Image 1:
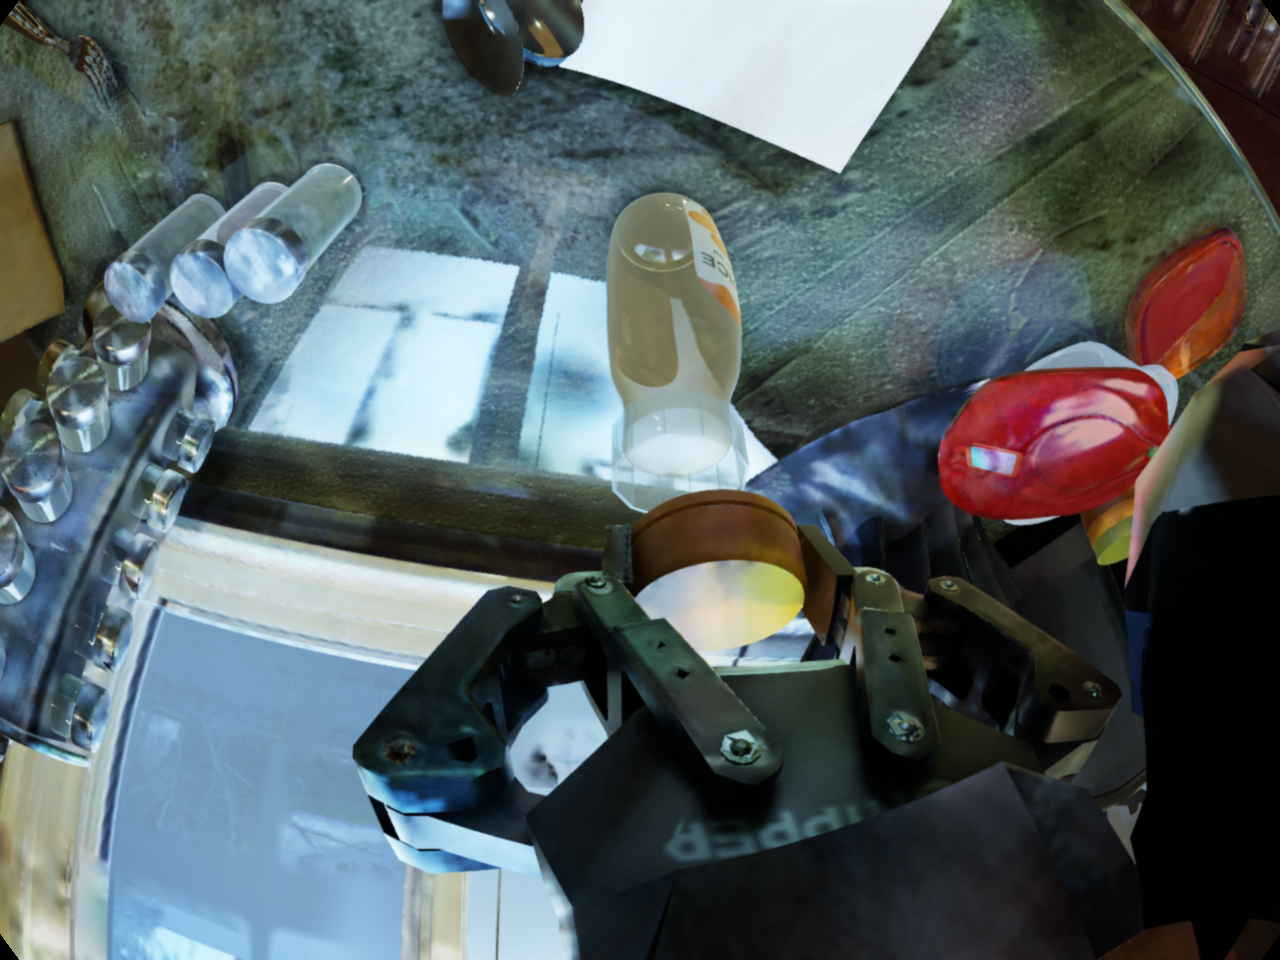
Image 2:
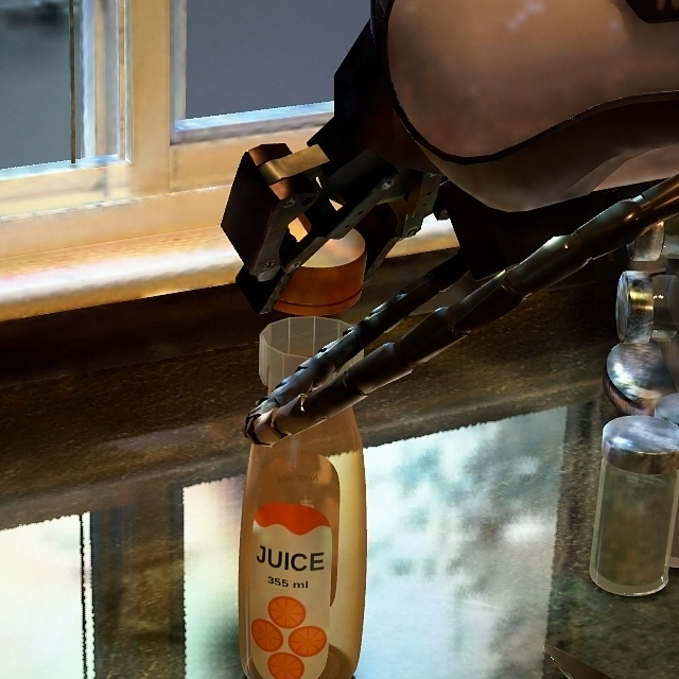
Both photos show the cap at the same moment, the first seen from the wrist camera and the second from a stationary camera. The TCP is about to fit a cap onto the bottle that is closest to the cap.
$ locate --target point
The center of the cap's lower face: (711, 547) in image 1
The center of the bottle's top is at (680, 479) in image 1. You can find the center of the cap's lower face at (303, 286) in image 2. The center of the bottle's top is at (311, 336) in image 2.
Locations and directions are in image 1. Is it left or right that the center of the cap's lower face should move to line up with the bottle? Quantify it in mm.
8.4 mm left
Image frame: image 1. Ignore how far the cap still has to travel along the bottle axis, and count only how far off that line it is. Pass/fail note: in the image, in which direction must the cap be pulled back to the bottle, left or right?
Left
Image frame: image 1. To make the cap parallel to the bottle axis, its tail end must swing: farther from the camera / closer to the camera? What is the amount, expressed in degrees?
9° farther
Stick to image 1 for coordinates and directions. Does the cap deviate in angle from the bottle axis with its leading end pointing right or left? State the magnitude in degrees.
1° left
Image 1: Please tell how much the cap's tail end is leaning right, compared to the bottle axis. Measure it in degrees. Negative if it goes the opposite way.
1
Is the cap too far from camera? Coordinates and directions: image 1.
No
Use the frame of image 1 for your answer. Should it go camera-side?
No.
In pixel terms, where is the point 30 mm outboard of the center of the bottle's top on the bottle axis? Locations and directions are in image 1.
(685, 556)
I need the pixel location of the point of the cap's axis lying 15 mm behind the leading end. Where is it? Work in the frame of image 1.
(716, 586)
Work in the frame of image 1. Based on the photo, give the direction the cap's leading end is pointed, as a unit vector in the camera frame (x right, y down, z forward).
[-0.01, -0.69, 0.72]
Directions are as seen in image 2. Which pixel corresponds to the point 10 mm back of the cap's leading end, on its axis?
(306, 267)
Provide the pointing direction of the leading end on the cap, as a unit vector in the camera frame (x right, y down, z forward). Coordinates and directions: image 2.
[-0.14, 0.85, 0.51]
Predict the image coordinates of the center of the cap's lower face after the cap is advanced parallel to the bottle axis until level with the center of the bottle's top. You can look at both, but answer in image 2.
(301, 342)
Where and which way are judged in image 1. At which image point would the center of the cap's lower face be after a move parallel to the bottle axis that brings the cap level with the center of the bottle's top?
(704, 476)
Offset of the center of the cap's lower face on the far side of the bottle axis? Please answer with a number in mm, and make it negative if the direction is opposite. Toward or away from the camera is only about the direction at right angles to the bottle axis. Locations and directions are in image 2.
-7.0
